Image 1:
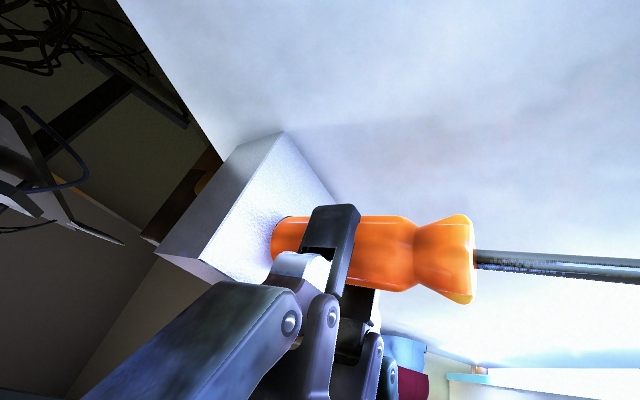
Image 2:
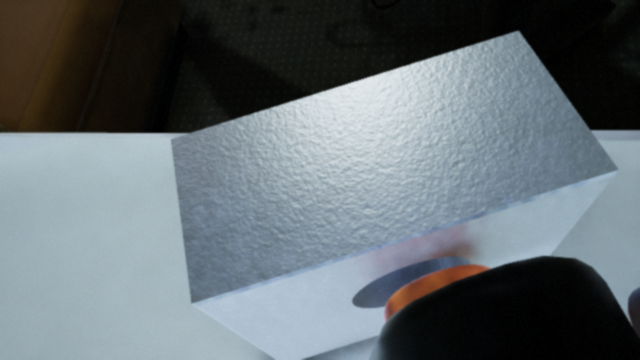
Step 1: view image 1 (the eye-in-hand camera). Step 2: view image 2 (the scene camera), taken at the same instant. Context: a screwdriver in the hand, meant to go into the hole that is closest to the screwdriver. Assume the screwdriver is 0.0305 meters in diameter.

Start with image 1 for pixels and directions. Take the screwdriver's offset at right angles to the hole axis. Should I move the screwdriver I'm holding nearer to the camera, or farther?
I should move it farther.
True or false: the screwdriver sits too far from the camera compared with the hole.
False
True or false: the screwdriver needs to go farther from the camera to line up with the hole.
True
